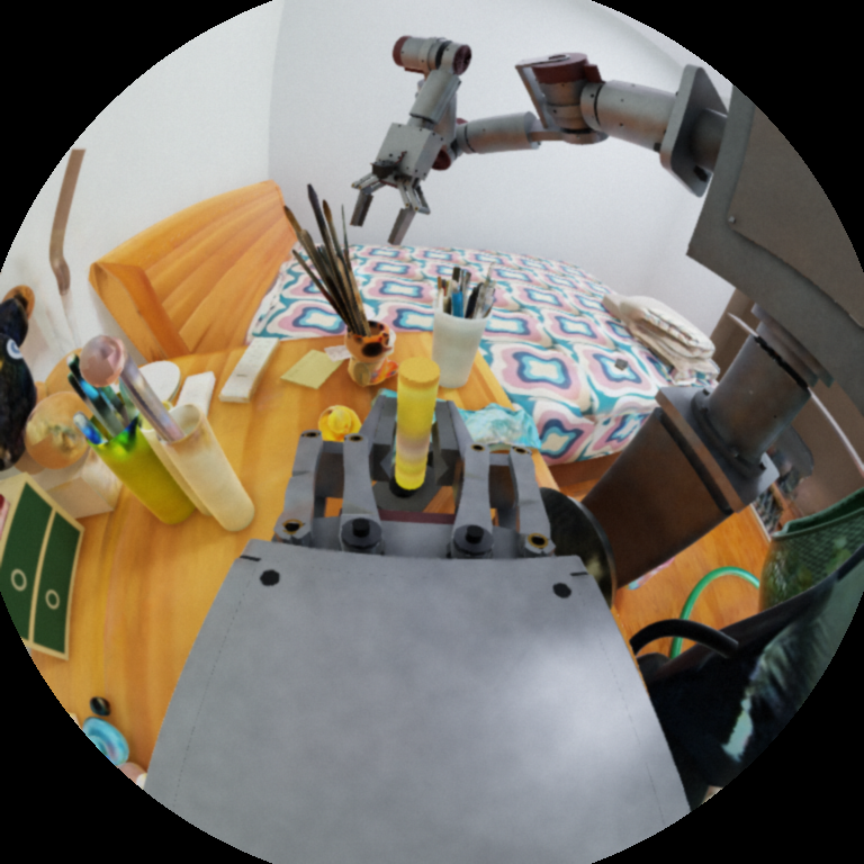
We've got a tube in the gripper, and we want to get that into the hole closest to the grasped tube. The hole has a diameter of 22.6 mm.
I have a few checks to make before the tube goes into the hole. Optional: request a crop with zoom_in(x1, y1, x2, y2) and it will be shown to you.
zoom_in(350, 410, 480, 540)
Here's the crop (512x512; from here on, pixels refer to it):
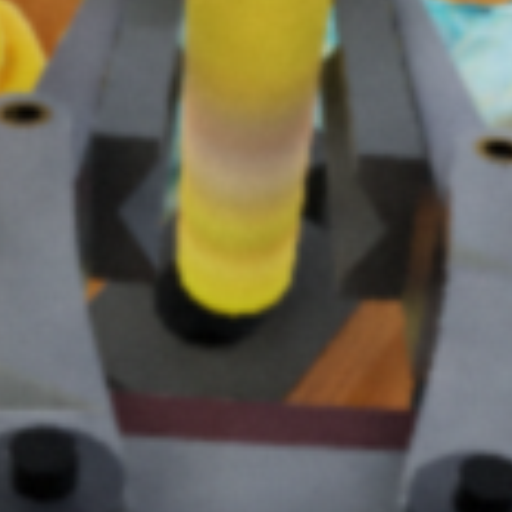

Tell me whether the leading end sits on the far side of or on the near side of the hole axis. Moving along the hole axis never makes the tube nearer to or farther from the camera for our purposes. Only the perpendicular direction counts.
Far side

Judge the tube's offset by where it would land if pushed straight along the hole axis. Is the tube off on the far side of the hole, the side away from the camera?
Yes

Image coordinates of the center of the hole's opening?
(210, 298)

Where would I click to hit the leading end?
(235, 266)

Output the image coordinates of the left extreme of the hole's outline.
(153, 291)

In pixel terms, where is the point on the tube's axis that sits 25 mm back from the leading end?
(241, 190)

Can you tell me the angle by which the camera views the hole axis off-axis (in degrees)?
33

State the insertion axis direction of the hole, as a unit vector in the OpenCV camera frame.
[-0.13, 0.67, 0.73]

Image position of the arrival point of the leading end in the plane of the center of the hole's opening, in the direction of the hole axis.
(232, 288)
